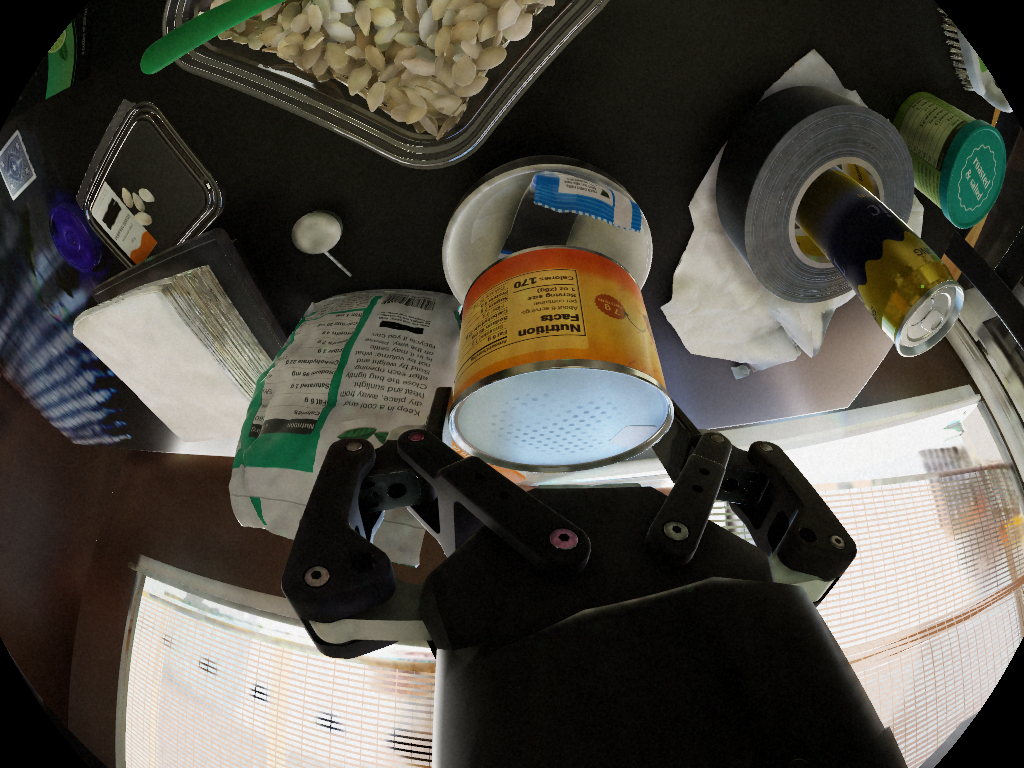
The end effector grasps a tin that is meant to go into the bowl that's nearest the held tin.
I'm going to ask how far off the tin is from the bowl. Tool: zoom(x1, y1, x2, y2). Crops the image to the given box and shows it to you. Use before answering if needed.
zoom(370, 60, 790, 480)
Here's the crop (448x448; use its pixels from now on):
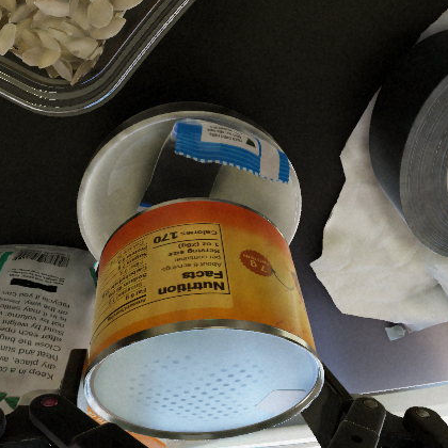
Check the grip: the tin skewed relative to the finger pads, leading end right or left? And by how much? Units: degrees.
right, 1 deg
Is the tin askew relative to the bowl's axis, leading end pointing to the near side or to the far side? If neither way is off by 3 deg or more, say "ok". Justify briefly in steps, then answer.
Leading end at [195, 274]
50 mm back along its center line: [203, 375]
If it were straight, that would be at [205, 369]
The difference has a component of 6.6 px to the far side
At about 1.56 px/mm, that's 6.6 / 1.56 = 4.2 mm
Its rear end leans asin(4.2 / 50) = 5° that way, so its leading end points to the near side
Answer: near side
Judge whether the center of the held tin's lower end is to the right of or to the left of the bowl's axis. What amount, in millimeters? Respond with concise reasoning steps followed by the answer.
Leading end at [195, 274], bowl at [190, 218]
Gap along the axis ≈ 42.6 mm
Pushed straight in, it lands at [189, 219]
Its miss has a component of 1.2 px left
Scale that way ≈ 1.96 px/mm
Offset = 1.2 / 1.96 = 0.6 mm
Answer: left, 0.6 mm
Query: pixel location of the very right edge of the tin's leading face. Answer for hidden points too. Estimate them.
[290, 267]
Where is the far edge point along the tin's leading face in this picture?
[201, 330]
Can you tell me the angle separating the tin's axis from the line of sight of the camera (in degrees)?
47 deg
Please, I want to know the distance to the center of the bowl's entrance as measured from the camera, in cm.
21.7 cm
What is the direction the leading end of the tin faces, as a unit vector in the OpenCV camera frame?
[0.01, -0.84, 0.55]
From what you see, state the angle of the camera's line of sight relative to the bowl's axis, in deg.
35 deg
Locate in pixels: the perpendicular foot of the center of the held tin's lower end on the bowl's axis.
[197, 274]
